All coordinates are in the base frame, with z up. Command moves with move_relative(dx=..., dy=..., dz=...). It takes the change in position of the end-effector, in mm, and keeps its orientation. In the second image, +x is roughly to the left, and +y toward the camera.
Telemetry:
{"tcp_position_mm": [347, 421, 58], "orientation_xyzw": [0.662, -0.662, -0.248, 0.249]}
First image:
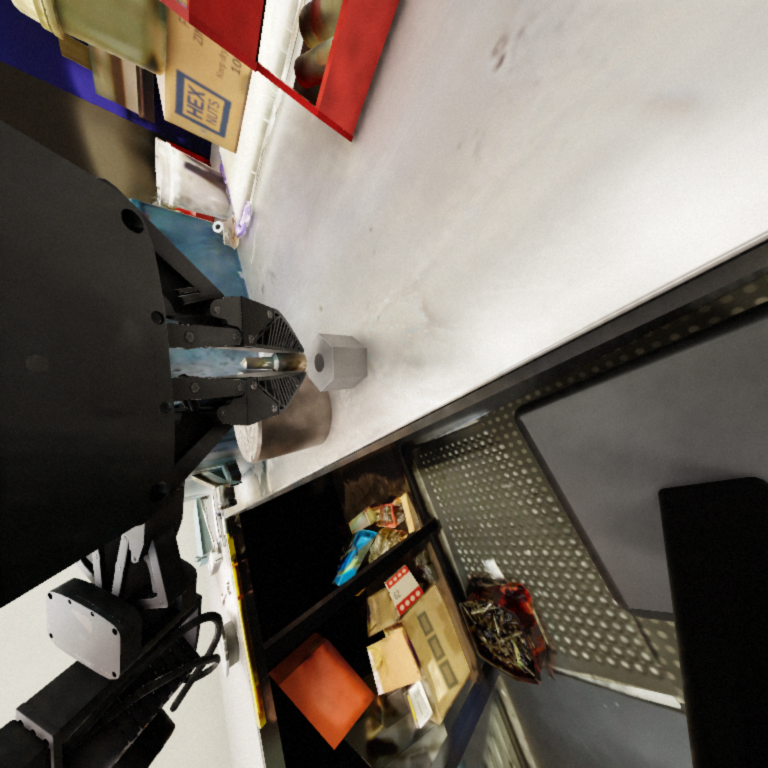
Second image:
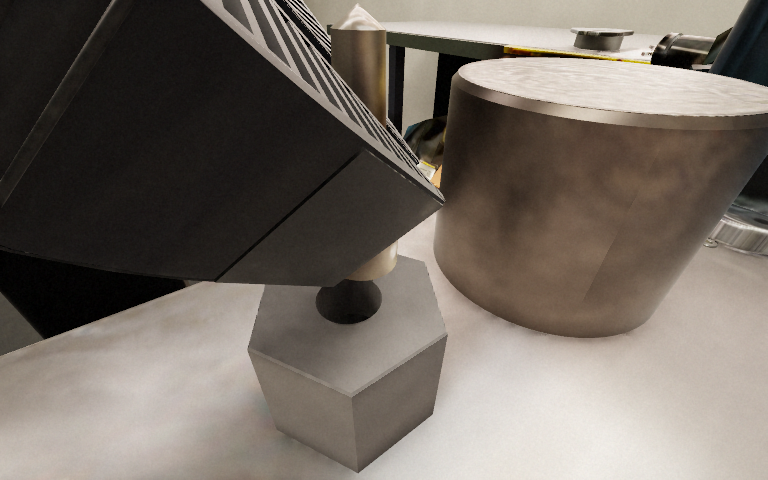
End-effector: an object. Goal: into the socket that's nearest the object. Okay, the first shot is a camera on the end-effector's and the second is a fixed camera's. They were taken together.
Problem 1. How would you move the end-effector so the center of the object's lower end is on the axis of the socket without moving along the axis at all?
move_relative(dx=3, dy=-1, dz=0)

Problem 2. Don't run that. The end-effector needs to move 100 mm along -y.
move_relative(dx=0, dy=-100, dz=0)
